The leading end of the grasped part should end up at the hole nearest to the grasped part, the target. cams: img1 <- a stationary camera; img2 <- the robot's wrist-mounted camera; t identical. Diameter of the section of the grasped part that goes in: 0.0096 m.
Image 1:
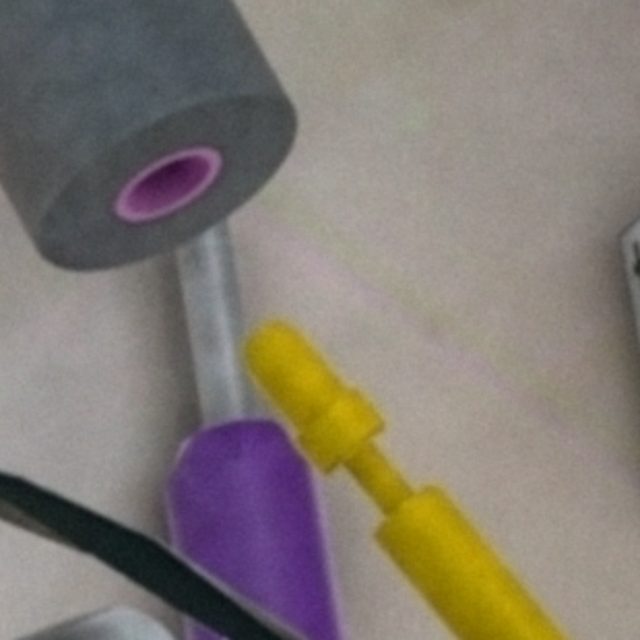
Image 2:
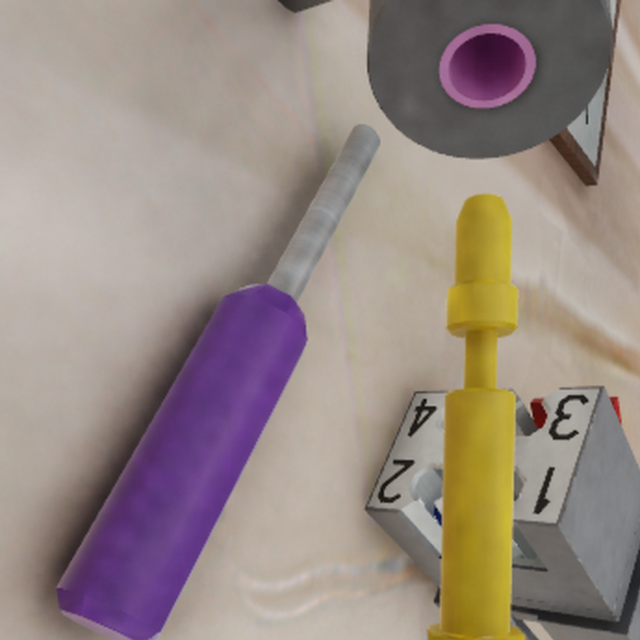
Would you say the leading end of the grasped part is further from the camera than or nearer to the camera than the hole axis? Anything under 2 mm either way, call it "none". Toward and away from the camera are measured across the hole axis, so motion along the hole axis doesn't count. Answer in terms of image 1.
none

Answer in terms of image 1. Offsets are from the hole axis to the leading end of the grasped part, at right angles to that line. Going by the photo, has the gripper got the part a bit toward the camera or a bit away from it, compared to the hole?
A bit away from the camera, 1.6 mm.

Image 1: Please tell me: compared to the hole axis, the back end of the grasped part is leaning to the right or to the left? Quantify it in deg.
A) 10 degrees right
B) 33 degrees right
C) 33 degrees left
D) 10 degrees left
A

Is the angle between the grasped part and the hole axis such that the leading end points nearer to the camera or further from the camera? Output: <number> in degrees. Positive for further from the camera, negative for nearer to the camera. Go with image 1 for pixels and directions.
-17

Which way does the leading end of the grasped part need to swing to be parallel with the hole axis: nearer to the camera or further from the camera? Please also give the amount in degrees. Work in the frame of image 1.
further, 17 degrees
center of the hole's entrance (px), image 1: (168,184)
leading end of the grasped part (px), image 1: (258,332)
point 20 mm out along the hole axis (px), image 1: (247,326)
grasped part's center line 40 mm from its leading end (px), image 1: (484,606)
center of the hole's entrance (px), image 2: (487,68)
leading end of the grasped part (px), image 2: (484,200)
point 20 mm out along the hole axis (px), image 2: (487,186)
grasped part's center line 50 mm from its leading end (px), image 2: (476,572)
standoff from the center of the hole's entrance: 20.6 mm
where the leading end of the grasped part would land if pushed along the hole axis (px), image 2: (484,79)
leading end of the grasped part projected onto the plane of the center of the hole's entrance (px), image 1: (176,187)
